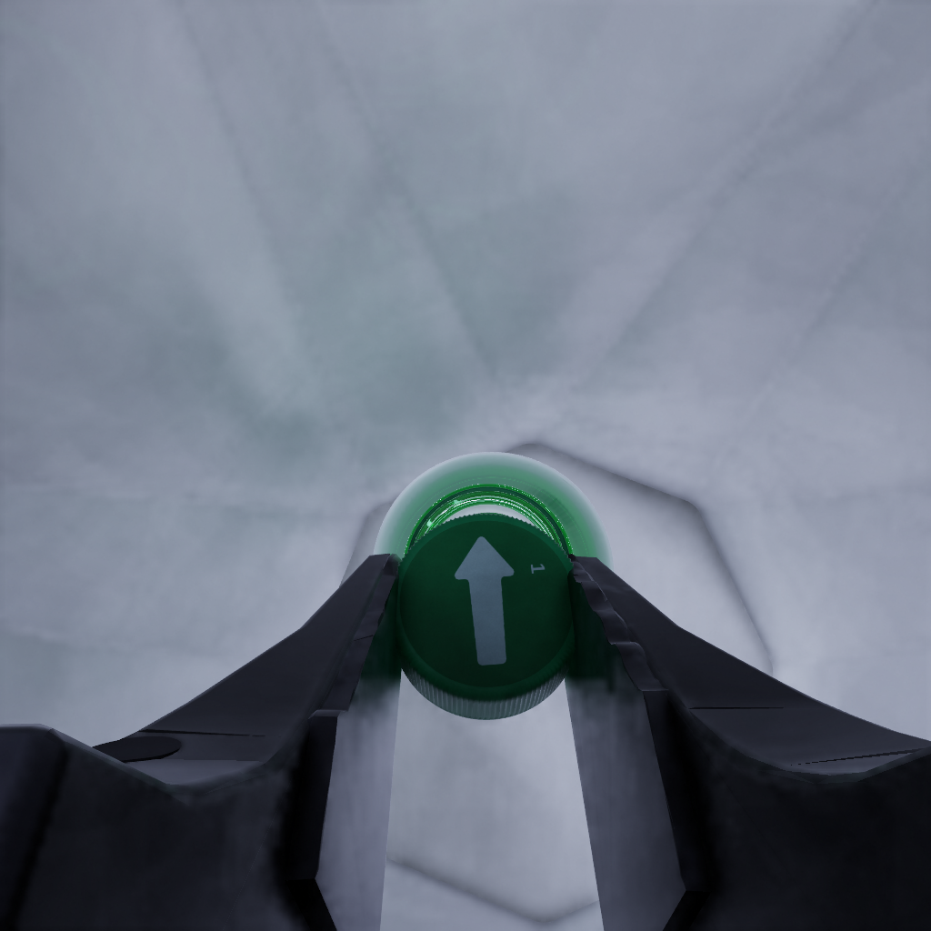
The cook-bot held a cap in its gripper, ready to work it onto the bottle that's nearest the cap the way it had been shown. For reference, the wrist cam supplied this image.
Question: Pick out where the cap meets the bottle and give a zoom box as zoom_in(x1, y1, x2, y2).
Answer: zoom_in(330, 400, 740, 810)
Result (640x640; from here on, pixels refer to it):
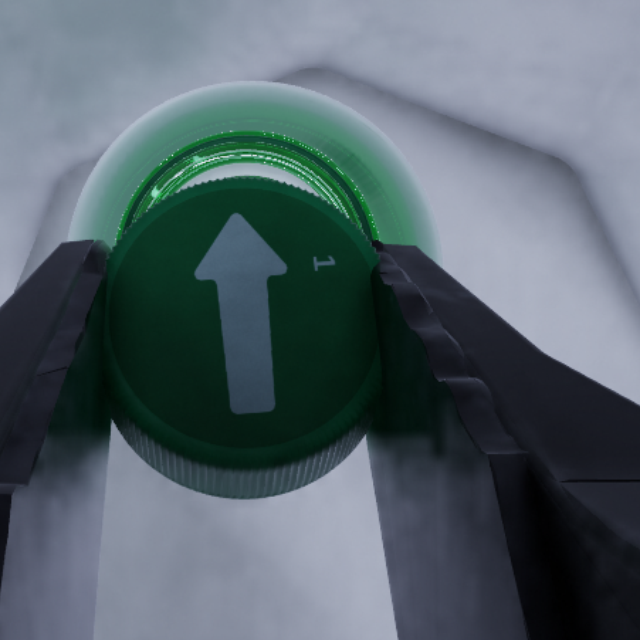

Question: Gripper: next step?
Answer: Swing the cap's rear end 20° down in the image, pivoting on its bottom. Shift the cap 10 mm up in the image. Then slide it straight on.
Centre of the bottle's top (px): (245, 261)
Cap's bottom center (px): (242, 352)
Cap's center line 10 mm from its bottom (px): (244, 321)
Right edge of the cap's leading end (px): (387, 354)
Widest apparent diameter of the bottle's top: 228 px
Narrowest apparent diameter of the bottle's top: 222 px
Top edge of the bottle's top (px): (245, 148)
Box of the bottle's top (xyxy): [133, 149, 358, 375]
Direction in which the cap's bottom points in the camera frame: [0.00, 0.47, 0.88]

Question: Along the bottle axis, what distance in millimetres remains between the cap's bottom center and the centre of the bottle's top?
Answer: Unclear from nearly end-on: roughly 0 to 16 mm. A look from the side would settle it.
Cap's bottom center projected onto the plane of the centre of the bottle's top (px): (243, 349)
